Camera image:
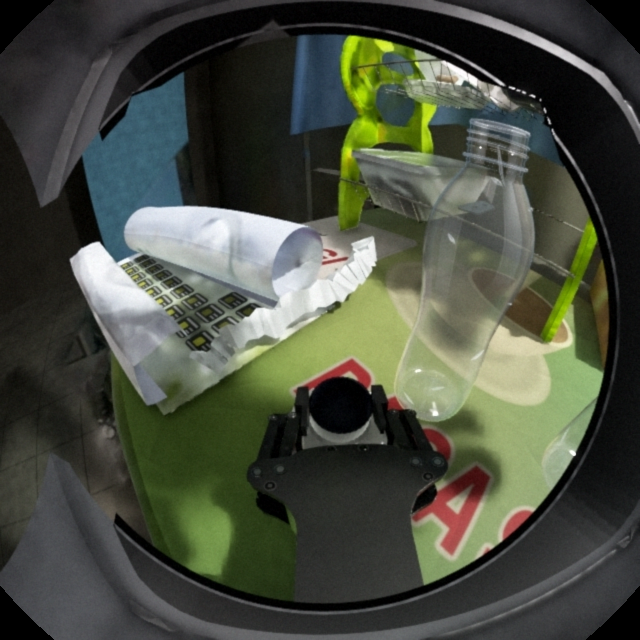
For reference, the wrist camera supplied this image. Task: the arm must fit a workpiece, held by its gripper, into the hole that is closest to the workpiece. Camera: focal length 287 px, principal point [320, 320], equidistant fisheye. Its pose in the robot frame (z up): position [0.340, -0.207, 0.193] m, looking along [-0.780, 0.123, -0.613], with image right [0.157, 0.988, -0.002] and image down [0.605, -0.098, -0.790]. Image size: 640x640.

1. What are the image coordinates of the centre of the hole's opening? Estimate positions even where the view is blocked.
[339, 419]
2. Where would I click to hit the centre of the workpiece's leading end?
[339, 415]
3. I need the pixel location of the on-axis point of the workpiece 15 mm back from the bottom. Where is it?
[340, 406]
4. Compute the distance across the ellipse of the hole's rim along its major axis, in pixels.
63 px
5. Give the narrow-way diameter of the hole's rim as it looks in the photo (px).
52 px
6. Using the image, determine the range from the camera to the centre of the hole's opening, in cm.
20.1 cm
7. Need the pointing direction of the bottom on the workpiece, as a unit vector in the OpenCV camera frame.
[0.01, 0.68, 0.74]
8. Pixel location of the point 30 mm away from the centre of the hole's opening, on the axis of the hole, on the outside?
[341, 393]
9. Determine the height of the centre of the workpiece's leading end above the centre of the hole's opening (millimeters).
6 mm
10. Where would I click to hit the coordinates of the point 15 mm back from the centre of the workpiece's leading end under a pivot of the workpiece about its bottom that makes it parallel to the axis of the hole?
[340, 402]
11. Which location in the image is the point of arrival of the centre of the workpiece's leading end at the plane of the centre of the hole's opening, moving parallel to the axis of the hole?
[339, 420]
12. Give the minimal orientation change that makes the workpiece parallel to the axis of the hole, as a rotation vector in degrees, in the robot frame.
[-2, -9, 0]
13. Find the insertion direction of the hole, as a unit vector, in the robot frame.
[0.00, 0.00, -1.00]
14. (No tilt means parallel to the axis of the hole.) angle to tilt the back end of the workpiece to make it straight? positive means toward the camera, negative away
-9.6°
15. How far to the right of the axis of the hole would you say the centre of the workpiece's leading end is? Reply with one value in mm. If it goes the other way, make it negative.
0
